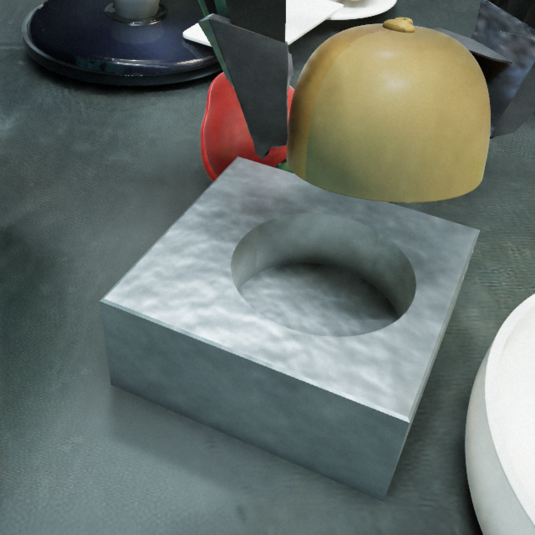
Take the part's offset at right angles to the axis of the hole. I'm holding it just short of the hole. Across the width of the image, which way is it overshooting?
To the right.
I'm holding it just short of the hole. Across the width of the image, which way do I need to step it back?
To the left.
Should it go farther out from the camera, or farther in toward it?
Farther out from the camera, 3 mm.
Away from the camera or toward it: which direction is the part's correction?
Away from the camera.
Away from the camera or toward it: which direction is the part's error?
Toward the camera.
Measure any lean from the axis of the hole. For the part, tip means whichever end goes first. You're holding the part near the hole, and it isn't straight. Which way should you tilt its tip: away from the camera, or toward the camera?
away
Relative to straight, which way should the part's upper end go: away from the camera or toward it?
Its upper end should go toward the camera.
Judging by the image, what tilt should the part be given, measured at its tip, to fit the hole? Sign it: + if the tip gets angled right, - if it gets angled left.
-4°
